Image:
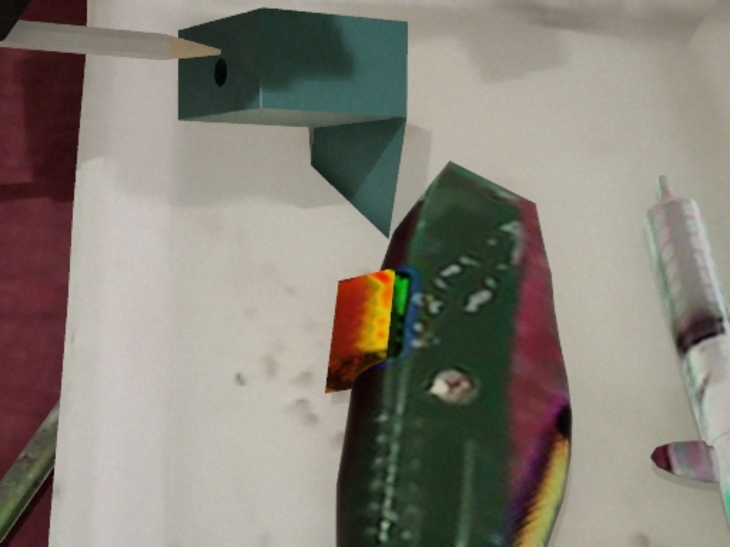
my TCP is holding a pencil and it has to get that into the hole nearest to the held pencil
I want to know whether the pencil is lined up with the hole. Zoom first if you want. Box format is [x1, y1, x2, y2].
[120, 0, 270, 150]
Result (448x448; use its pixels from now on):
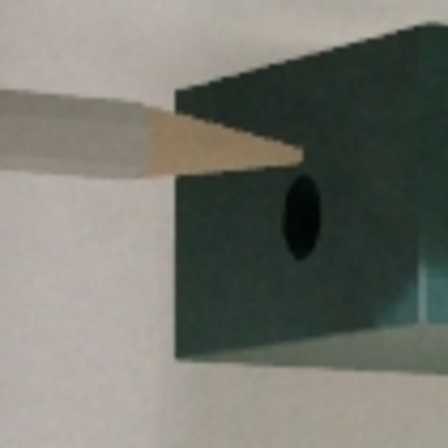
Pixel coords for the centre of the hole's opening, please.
(302, 217)
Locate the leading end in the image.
(299, 156)
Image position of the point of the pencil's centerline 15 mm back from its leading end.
(124, 140)
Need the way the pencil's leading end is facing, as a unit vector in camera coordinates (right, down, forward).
[0.85, 0.00, 0.52]
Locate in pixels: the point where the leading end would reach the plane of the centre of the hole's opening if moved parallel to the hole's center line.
(327, 158)
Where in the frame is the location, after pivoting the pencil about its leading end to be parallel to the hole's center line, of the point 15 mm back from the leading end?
(125, 142)
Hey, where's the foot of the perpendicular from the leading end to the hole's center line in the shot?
(273, 215)
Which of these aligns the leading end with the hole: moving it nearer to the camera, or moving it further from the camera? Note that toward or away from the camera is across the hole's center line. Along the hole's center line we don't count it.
further
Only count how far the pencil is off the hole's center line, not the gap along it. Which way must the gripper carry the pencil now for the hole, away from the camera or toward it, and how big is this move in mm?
Away from the camera, 4 mm.
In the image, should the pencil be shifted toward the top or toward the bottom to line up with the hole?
Toward the bottom
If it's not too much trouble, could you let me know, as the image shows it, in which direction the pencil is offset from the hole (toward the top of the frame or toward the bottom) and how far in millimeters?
Toward the top of the frame, 5 mm
